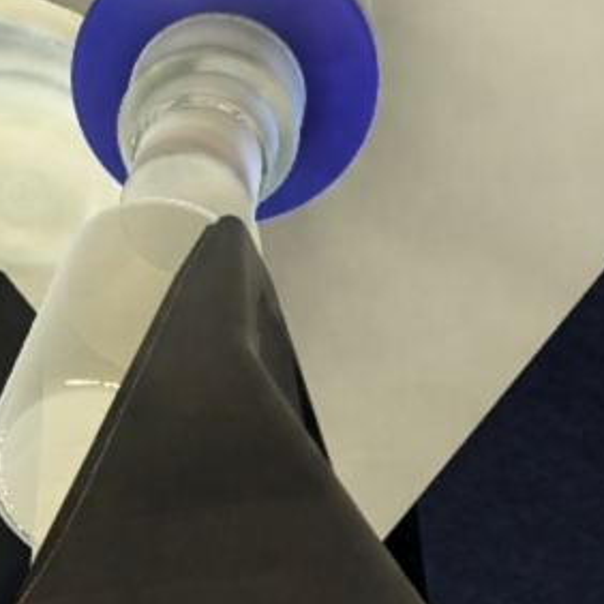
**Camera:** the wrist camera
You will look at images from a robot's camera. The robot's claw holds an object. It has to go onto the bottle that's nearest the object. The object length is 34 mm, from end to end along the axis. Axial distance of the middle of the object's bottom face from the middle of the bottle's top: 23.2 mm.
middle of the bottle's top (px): (184, 217)
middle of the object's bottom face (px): (159, 290)
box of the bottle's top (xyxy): [117, 153, 253, 278]
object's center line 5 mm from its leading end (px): (153, 313)
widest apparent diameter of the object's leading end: 206 px
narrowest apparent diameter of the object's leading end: 177 px
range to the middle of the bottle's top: 14.7 cm
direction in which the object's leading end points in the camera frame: [0.21, -0.43, 0.88]
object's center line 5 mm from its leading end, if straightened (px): (153, 312)
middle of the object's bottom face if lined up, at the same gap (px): (161, 306)
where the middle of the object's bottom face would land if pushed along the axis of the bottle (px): (183, 202)
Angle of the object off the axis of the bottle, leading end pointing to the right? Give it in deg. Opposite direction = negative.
1
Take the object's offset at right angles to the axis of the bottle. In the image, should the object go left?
No
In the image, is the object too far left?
Yes
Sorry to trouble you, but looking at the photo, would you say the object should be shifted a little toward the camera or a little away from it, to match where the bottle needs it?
away
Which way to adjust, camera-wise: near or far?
Far.
